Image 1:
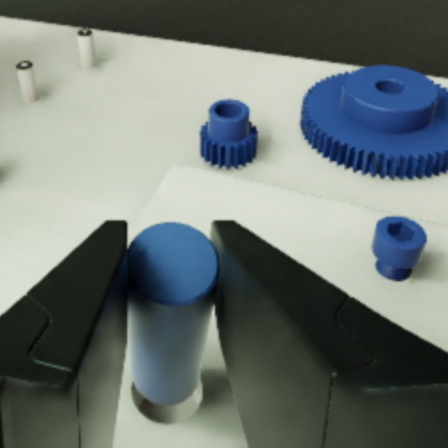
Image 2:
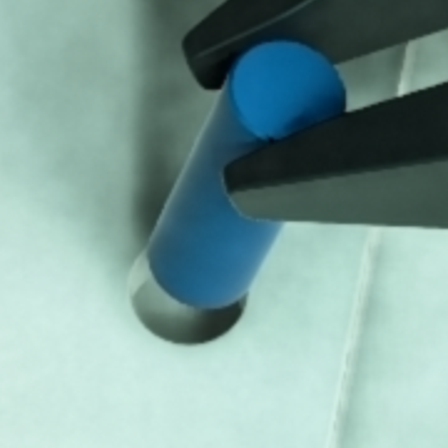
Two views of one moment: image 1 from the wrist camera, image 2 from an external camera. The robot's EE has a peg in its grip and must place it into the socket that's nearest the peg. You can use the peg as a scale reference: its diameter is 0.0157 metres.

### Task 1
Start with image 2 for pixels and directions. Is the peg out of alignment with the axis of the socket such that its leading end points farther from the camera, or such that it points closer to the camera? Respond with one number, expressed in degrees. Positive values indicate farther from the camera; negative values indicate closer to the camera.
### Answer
-7
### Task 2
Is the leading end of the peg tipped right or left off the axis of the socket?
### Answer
left
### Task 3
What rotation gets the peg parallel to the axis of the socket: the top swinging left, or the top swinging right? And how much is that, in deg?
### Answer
left, 10 degrees
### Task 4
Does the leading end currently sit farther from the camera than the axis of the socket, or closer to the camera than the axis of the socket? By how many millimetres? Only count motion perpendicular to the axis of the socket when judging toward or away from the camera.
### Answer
farther, 1 mm
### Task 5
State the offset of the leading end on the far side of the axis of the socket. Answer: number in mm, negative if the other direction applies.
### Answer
1
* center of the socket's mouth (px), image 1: x=166, y=388
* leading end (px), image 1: x=165, y=369
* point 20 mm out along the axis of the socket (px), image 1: x=162, y=338
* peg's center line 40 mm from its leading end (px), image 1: x=170, y=286
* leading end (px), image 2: x=201, y=260
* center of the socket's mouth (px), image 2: x=188, y=288
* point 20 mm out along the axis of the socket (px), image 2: x=193, y=238
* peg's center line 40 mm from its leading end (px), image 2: x=271, y=124
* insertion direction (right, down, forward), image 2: [-0.04, 0.34, 0.94]
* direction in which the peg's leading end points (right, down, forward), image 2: [-0.23, 0.43, 0.87]
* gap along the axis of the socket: 10 mm
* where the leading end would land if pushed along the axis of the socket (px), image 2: x=198, y=285
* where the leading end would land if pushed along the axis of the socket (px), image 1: x=167, y=394
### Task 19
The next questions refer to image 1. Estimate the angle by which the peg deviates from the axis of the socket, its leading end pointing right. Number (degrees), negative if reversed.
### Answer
-3
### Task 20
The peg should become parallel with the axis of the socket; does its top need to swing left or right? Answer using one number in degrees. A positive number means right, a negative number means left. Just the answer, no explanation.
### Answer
-3
